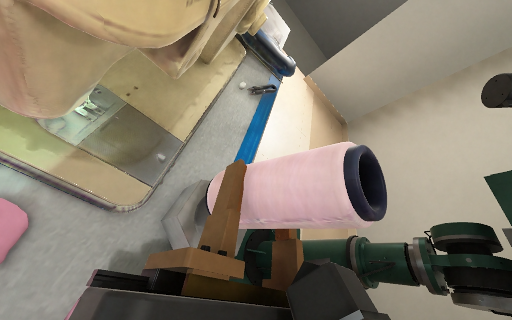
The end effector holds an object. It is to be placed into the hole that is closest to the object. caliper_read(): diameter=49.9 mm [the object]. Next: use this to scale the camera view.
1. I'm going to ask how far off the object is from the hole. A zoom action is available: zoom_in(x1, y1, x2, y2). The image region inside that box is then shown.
zoom_in(130, 50, 400, 320)
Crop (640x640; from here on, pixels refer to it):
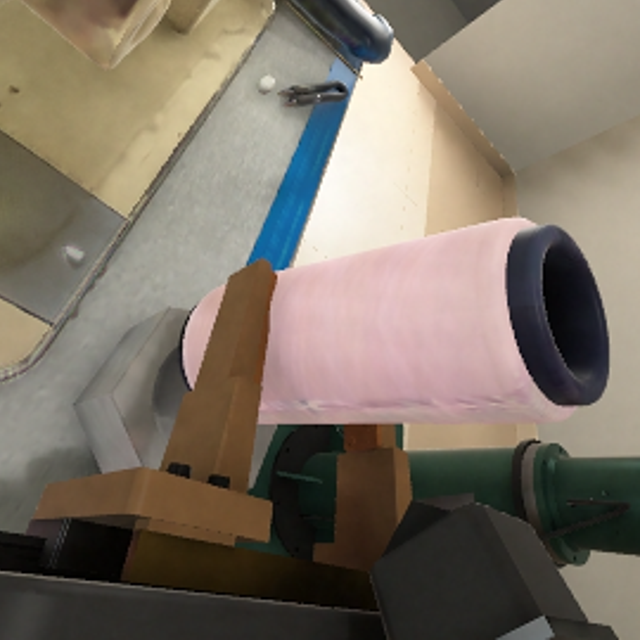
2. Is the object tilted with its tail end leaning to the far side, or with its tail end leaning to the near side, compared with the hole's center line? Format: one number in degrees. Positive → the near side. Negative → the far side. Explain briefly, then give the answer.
If it were straight, the object would be seen about 35° from end-on
It's seen about 32° from end-on
Its tail end leans 35 - 32 = 3° to the near side, so its leading end points to the far side
Answer: 3
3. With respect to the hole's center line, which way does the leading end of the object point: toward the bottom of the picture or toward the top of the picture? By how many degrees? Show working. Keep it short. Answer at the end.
Leading end at (236,350)
50 mm back along its center line: (329,340)
If it were straight, that would be at (332,320)
The difference has a component of 18.6 px toward the bottom of the picture
At about 3.5 px/mm, that's 18.6 / 3.5 = 5.3 mm
Its tail end leans asin(5.3 / 50) = 6° that way, so its leading end points toward the top of the picture
Answer: 6° up
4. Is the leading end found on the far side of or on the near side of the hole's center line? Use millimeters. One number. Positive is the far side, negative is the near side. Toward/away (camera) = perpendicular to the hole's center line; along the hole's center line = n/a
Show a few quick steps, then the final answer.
Leading end at (236,350), hole at (211,396)
Gap along the axis ≈ 29.4 mm
Pushed straight in, it lands at (197,363)
Its miss has a component of 7.1 px to the near side
Scale that way ≈ 2.15 px/mm
Offset = 7.1 / 2.15 = 3.3 mm
Answer: -3.3
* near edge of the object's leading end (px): (177,364)
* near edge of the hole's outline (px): (153,414)
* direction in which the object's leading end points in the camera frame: [-0.63, 0.21, 0.74]
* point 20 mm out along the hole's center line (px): (238,390)
